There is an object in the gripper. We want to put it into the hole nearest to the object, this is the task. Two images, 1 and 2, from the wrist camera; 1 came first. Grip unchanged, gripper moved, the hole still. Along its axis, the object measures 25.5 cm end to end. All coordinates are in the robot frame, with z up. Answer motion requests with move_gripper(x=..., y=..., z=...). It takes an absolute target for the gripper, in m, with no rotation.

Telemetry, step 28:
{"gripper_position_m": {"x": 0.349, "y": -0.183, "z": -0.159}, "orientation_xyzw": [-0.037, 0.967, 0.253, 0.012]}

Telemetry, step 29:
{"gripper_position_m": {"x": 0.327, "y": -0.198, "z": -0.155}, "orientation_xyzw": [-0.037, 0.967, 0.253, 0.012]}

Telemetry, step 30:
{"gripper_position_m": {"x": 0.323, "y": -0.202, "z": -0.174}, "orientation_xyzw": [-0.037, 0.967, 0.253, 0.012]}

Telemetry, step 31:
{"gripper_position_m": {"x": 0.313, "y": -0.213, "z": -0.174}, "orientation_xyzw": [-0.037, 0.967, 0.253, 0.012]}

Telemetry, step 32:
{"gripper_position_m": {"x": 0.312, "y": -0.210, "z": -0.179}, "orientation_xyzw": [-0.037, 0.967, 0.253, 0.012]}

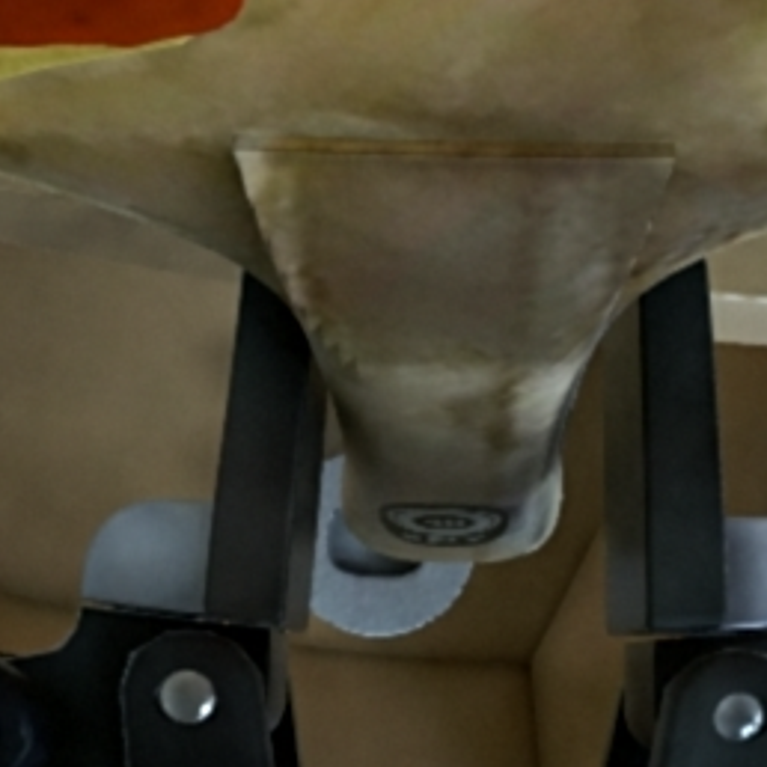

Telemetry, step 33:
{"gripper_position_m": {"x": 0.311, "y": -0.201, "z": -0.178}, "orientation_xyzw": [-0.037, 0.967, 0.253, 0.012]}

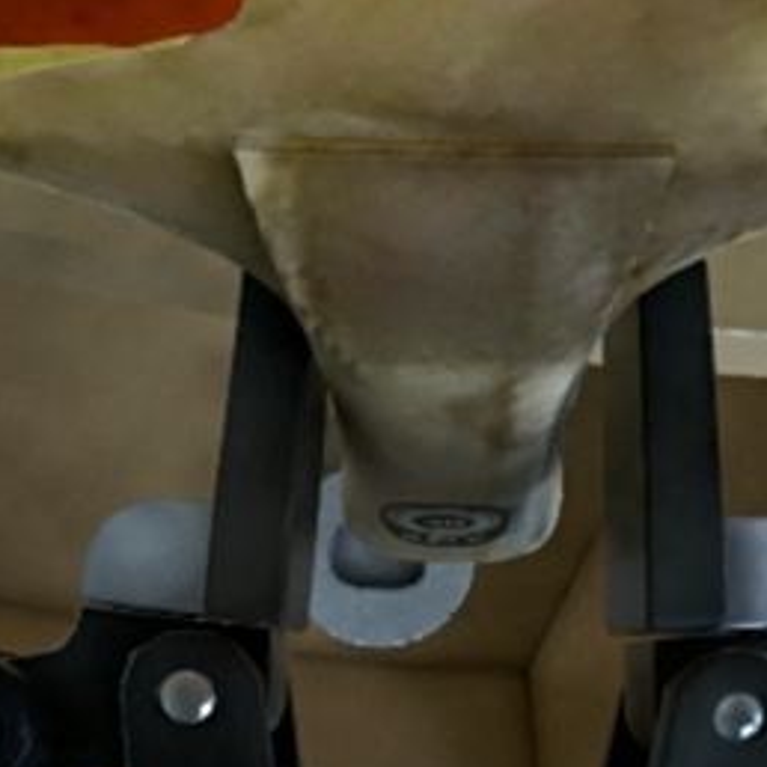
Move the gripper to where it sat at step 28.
move_gripper(x=0.349, y=-0.183, z=-0.159)
